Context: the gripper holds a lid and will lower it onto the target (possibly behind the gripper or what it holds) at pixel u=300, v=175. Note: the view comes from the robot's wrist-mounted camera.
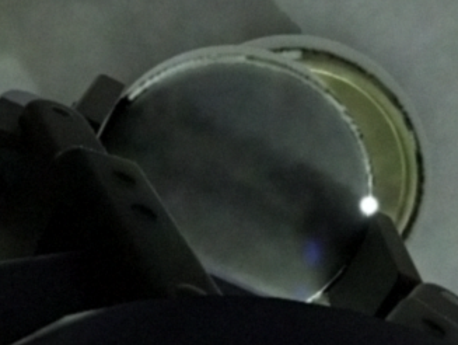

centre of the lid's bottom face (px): [229, 179]
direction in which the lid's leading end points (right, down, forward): [0.01, -0.26, 0.97]
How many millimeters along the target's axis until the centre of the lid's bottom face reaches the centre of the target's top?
Unclear when looking along the axis: probably 3 to 25 mm. A look from the side would settle it.
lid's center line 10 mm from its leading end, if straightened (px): [230, 181]
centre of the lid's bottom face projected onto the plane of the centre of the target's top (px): [229, 177]
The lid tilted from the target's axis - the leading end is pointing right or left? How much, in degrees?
0°
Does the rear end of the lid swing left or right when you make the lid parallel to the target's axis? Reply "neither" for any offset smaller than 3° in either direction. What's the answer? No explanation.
neither
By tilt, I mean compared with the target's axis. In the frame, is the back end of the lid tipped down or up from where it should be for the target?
down
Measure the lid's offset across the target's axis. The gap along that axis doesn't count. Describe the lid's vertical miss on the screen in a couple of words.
Too far down
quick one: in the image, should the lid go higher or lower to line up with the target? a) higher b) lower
a
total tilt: 17°
